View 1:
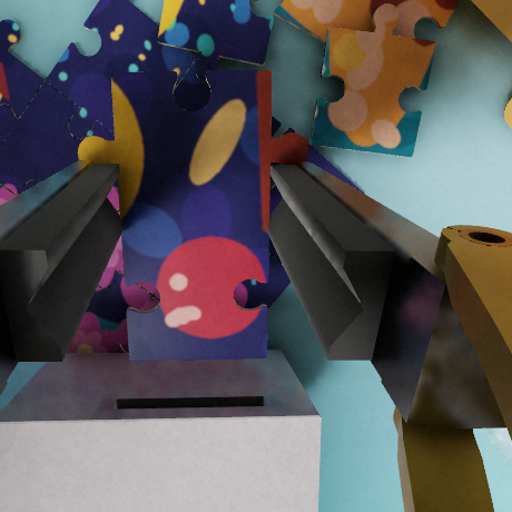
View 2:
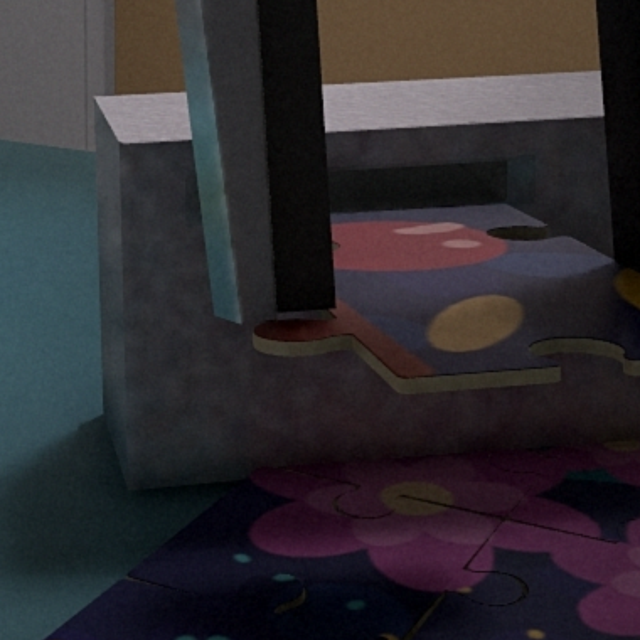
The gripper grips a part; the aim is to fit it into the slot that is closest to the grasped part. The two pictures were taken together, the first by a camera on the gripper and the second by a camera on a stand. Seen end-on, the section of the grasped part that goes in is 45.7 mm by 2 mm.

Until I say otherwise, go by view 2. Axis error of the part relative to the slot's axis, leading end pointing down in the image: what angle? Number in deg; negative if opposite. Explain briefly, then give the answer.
Leading end at (372, 217)
50 mm back along its center line: (478, 289)
If it were straight, that would be at (473, 320)
The difference has a component of 30.0 px up in the image
At about 7.16 px/mm, that's 30.0 / 7.16 = 4.2 mm
Its back end leans asin(4.2 / 50) = 5° that way, so its leading end points down in the image
Answer: +5

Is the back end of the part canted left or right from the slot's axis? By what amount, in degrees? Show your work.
Leading end at (372, 217)
50 mm back along its center line: (478, 289)
If it were straight, that would be at (473, 320)
The difference has a component of 4.2 px right
At about 7.2 px/mm, that's 4.2 / 7.2 = 0.6 mm
Its back end leans asin(0.6 / 50) = 1° that way, so its leading end points left
Answer: 1° right
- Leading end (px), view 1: (198, 358)
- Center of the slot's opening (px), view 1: (190, 402)
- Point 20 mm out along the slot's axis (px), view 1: (189, 345)
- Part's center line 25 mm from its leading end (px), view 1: (196, 286)
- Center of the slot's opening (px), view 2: (363, 190)
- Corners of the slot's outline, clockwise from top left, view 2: (215, 178), (507, 160), (506, 201), (216, 220)
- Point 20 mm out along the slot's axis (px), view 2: (397, 222)
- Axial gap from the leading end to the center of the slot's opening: 15.3 mm
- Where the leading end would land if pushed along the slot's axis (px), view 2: (347, 192)
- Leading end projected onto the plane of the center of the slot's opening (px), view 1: (198, 402)
